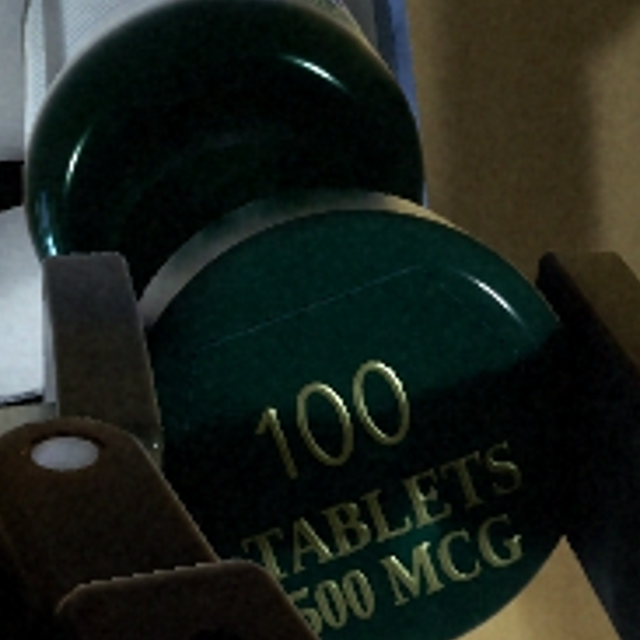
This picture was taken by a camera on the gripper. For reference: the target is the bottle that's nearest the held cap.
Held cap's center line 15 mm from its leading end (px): [352, 439]
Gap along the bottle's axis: 39.0 mm
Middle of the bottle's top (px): [248, 273]
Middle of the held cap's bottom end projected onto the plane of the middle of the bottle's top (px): [271, 240]
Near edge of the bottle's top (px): [208, 149]

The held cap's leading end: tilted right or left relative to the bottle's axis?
Left
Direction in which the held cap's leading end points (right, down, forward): [-0.03, -0.17, 0.99]
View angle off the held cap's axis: 17°

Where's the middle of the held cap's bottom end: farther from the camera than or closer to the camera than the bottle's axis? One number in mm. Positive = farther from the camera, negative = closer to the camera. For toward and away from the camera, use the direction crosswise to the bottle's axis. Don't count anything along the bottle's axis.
-3.0

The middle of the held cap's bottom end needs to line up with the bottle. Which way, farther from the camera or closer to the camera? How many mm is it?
Farther, 3.0 mm
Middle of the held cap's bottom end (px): [324, 396]

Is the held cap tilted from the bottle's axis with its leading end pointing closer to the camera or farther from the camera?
Farther

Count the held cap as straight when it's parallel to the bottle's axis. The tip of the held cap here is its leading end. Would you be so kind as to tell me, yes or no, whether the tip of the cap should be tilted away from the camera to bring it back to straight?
No
